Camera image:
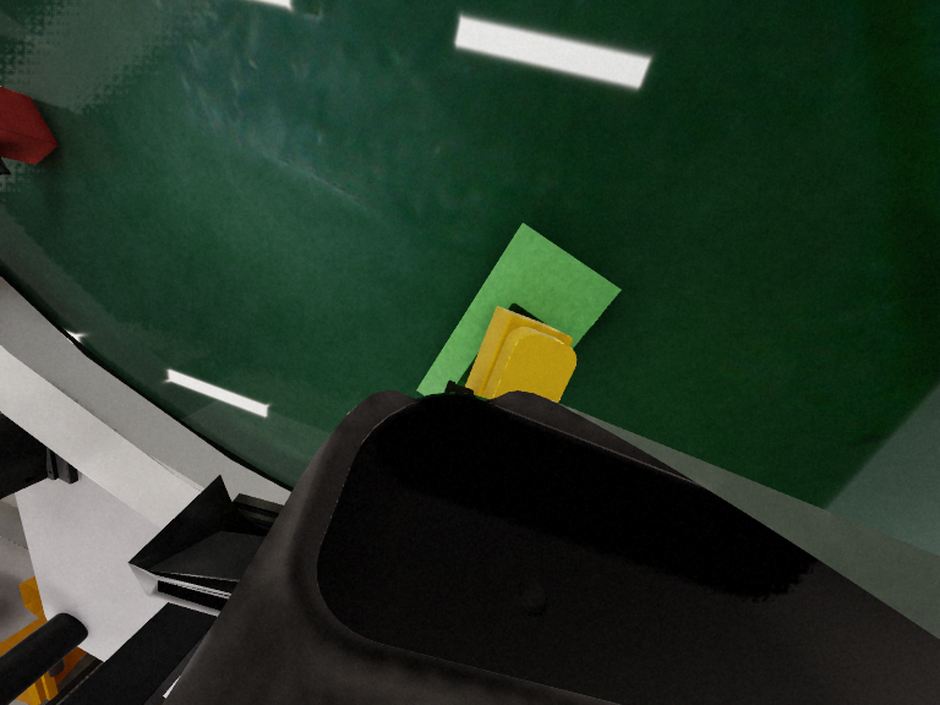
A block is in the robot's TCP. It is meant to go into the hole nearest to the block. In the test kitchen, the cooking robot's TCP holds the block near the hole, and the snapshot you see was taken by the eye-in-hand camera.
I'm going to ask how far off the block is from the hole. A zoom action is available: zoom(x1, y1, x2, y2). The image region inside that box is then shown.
zoom(380, 180, 640, 440)
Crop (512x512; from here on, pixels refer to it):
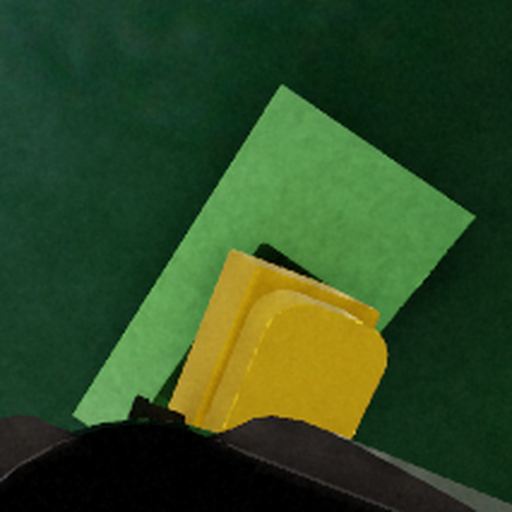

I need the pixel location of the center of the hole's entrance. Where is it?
(247, 362)

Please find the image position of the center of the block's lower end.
(239, 365)

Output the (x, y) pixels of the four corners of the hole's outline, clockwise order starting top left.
(262, 240), (362, 308), (234, 470), (145, 410)

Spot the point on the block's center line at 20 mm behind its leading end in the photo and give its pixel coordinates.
(251, 388)

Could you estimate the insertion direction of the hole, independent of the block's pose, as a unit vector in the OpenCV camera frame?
[0.18, -0.27, 0.95]

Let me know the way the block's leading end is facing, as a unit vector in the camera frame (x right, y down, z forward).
[-0.06, -0.26, 0.96]

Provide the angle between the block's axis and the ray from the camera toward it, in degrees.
20

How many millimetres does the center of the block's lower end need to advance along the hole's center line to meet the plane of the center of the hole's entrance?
8.3 mm

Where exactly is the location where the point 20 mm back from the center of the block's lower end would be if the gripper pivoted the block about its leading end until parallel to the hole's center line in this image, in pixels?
(233, 388)

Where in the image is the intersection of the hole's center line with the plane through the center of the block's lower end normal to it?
(245, 371)

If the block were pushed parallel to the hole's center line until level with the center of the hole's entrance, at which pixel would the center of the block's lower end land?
(240, 357)

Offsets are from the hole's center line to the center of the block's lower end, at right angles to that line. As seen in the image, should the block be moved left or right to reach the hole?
Right

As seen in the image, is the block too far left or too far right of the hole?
Too far left

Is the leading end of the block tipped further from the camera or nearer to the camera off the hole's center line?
Further

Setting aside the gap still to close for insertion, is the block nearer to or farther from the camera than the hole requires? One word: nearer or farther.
nearer

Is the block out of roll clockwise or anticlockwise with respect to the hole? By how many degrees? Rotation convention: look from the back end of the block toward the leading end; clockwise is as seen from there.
12° anticlockwise
